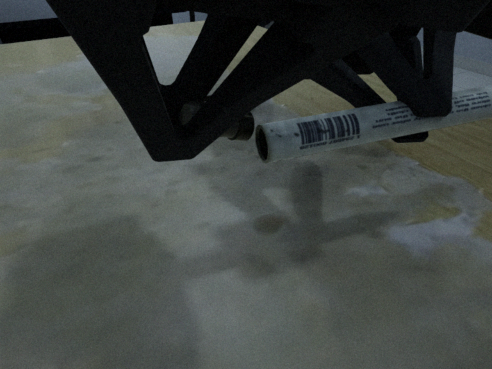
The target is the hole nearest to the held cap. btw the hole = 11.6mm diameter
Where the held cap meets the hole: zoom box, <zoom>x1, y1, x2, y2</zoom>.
<zoom>170, 70, 300, 200</zoom>
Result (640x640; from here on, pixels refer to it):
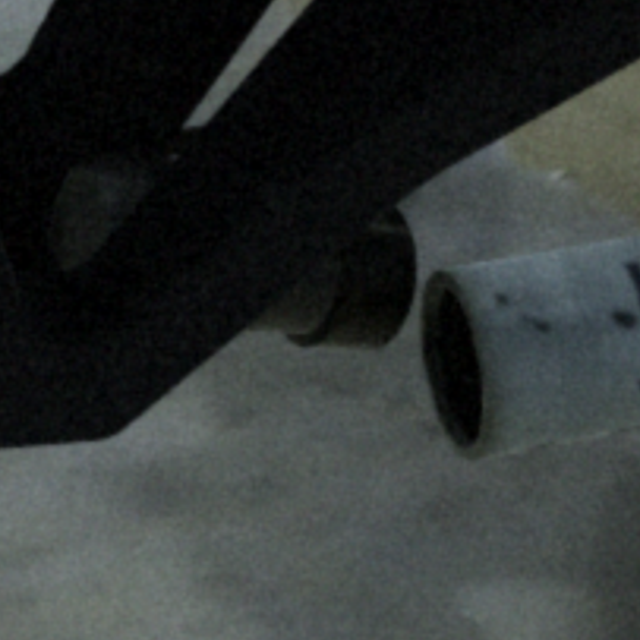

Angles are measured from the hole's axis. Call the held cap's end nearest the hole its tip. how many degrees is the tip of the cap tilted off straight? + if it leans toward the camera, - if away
-18.3°

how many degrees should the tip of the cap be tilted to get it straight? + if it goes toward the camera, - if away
+18.3°

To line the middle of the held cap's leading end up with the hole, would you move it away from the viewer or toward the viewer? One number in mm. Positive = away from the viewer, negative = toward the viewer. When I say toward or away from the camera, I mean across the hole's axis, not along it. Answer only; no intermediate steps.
-6.0

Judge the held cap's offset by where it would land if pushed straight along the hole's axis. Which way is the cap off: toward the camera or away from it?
Away from the camera, 6.0 mm.

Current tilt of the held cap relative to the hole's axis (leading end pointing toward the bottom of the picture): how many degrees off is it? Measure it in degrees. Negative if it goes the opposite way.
+11.8

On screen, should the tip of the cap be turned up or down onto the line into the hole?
up

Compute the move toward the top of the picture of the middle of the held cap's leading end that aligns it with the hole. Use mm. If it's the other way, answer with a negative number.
-7.7
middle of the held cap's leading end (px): (377, 276)
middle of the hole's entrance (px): (451, 367)
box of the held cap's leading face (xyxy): [337, 200, 420, 351]
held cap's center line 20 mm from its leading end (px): (139, 253)
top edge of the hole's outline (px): (438, 285)
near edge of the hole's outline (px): (478, 365)
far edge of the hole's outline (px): (427, 369)
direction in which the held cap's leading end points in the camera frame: [0.84, -0.02, 0.55]
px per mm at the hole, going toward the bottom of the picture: 13.5
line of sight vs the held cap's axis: 57.0°
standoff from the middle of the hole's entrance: 2.8 mm
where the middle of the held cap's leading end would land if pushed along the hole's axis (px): (411, 270)
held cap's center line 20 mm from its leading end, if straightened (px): (121, 319)
